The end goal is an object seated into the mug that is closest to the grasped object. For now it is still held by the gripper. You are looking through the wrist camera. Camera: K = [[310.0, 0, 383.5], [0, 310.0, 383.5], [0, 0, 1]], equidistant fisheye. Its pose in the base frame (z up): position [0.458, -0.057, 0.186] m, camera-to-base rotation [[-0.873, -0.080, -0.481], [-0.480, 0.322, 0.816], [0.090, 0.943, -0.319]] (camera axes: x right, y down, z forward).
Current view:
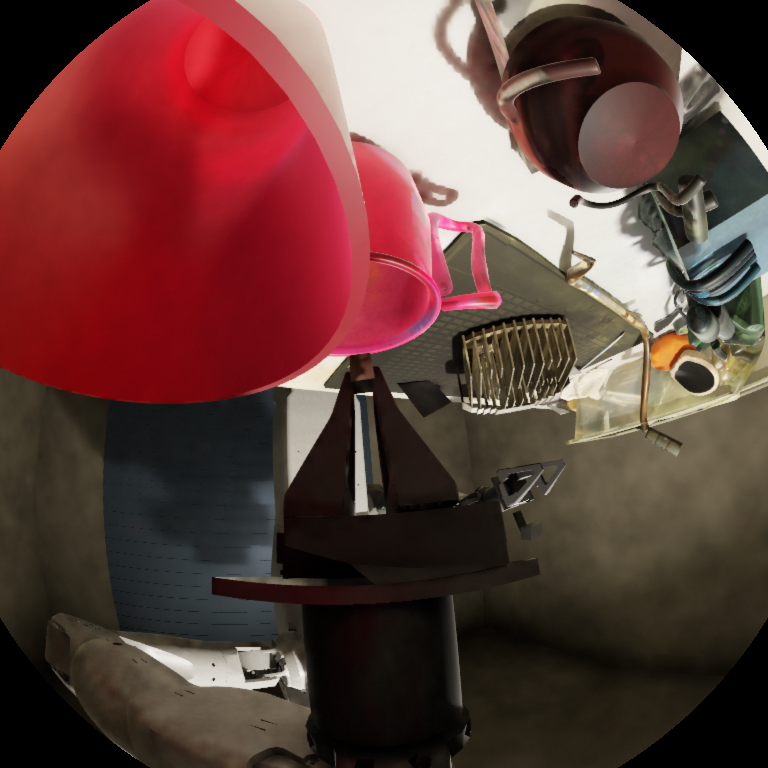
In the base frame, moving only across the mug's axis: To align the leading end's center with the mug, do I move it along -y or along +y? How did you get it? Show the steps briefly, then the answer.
Move right ≈ -4.9 mm, along [-0.91, -0.43, 0.00]
Move farther from the camera ≈ -5.3 mm, along [-0.43, 0.91, 0.00]
y: -4.9 × -0.43 + -5.3 × 0.91 = -2.7 mm
Answer: -y

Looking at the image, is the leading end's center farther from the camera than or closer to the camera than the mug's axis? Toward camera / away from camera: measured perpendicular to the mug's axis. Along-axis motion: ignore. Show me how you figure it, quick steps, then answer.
Leading end at [360, 361], mug at [347, 317]
Gap along the axis ≈ 22.4 mm
Pushed straight in, it lands at [357, 322]
Its miss has a component of 5.3 px farther from the camera
Scale that way ≈ 1.0 px/mm
Offset = 5.3 / 1.0 = 5.3 mm
Answer: farther

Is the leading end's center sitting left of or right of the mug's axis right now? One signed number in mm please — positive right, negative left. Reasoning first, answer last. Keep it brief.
Leading end at [360, 361], mug at [347, 317]
Gap along the axis ≈ 22.4 mm
Pushed straight in, it lands at [357, 322]
Its miss has a component of 9.6 px right
Scale that way ≈ 1.96 px/mm
Offset = 9.6 / 1.96 = 4.9 mm
Answer: 4.9

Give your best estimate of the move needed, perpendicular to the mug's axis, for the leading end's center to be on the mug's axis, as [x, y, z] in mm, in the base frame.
[6.6, -2.7, 0.0]

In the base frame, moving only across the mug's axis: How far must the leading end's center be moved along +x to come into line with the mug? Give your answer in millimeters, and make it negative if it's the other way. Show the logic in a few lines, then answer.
Move right ≈ -4.9 mm, along [-0.91, -0.43, 0.00]
Move farther from the camera ≈ -5.3 mm, along [-0.43, 0.91, 0.00]
x: -4.9 × -0.91 + -5.3 × -0.43 = 6.7 mm
Answer: 6.7

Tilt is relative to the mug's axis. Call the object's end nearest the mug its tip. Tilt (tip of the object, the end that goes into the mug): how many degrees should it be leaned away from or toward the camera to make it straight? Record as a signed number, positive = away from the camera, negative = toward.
-4°

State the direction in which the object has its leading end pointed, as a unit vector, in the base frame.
[-0.03, 0.07, -1.00]

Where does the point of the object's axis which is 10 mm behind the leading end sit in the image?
[361, 380]

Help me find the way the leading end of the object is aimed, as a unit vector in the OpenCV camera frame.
[-0.09, -0.92, 0.39]

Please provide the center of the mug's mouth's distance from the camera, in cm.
15.7 cm
